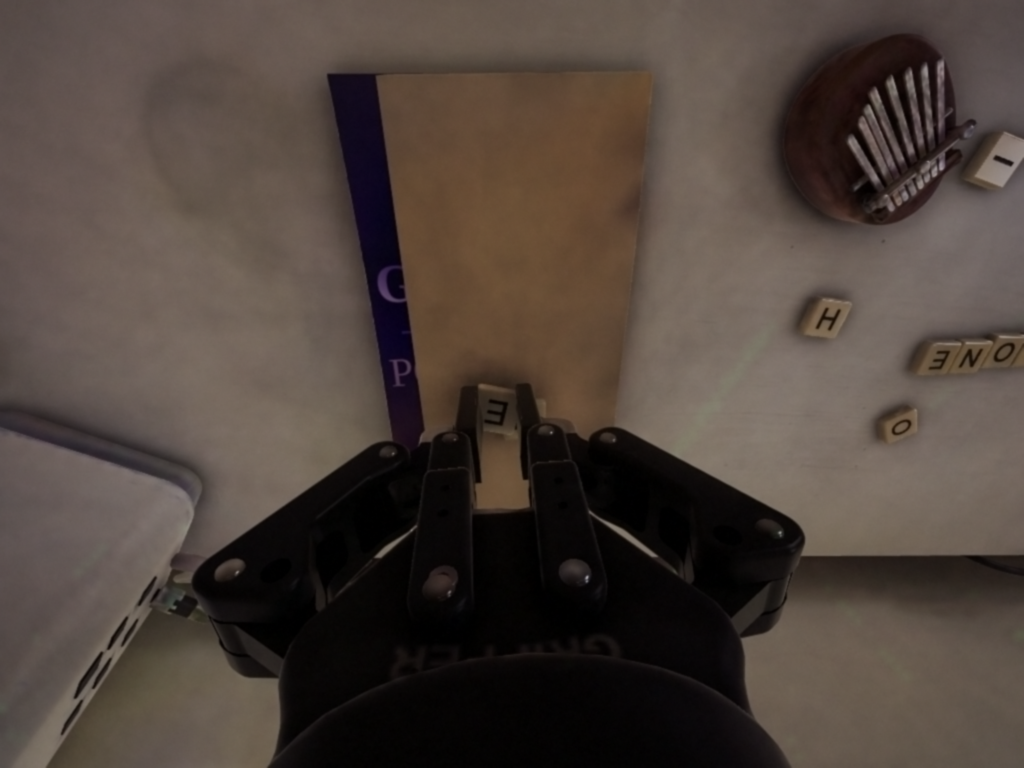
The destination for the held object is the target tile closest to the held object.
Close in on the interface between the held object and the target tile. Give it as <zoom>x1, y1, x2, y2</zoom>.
<zoom>400, 280, 580, 460</zoom>
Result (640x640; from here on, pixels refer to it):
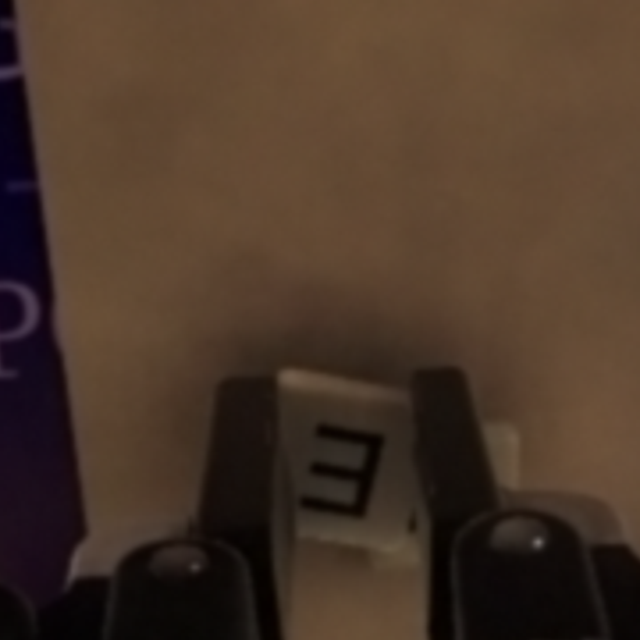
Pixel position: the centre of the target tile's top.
(444, 504)
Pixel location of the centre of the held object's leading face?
(340, 452)
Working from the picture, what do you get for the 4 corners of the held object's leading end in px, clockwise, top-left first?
(277, 364), (437, 395), (400, 536), (245, 508)
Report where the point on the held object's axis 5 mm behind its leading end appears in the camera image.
(341, 471)
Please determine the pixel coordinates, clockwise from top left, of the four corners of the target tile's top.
(366, 444), (521, 433), (519, 562), (370, 573)
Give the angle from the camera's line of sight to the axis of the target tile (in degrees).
33.6°
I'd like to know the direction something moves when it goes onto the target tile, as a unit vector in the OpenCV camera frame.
[-0.10, -0.46, 0.88]
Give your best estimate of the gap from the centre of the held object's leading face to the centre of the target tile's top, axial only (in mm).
5.0 mm
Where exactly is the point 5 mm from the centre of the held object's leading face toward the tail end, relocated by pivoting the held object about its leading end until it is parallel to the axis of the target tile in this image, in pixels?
(343, 474)
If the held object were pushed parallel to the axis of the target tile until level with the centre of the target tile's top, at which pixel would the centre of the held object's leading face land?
(337, 431)
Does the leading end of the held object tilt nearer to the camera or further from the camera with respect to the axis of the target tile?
Further
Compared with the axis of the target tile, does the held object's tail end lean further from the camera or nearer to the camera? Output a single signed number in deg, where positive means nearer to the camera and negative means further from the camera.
5.6
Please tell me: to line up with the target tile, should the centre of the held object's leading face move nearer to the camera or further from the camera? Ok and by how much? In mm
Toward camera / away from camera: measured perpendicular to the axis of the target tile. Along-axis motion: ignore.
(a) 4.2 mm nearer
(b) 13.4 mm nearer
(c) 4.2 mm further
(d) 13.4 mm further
d
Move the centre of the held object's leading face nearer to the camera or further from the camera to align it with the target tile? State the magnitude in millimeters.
Further, 13.4 mm
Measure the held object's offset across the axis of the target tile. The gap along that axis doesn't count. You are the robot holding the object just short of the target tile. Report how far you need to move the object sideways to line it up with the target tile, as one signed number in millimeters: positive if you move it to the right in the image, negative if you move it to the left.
+11.5 mm
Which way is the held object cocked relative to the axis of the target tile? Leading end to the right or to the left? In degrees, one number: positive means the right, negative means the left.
1.3
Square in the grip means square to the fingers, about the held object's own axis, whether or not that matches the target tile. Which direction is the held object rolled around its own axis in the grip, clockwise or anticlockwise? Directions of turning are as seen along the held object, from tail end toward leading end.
Clockwise
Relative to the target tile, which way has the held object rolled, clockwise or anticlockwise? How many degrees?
Clockwise, 14.8°
